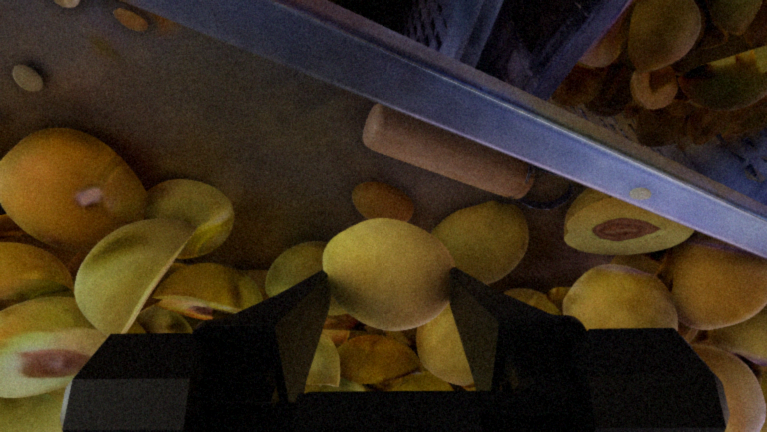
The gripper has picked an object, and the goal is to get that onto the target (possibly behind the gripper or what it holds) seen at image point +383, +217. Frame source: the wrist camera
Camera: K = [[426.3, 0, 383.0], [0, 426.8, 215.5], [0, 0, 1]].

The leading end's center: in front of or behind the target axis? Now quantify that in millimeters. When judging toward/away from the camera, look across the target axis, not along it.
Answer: In front, 5.5 mm
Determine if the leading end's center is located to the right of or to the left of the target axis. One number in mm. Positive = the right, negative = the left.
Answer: +2.6
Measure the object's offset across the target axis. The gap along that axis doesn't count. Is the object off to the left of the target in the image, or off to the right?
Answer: It's off to the right.
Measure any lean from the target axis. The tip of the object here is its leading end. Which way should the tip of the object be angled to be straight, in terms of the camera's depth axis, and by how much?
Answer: Toward the camera, 11°
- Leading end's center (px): (389, 270)
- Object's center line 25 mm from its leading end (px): (391, 306)
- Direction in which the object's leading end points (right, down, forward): [-0.01, -0.57, 0.82]
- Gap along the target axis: 43.3 mm
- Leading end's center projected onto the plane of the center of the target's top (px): (387, 210)
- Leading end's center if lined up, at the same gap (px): (385, 277)
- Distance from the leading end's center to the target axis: 6.1 mm
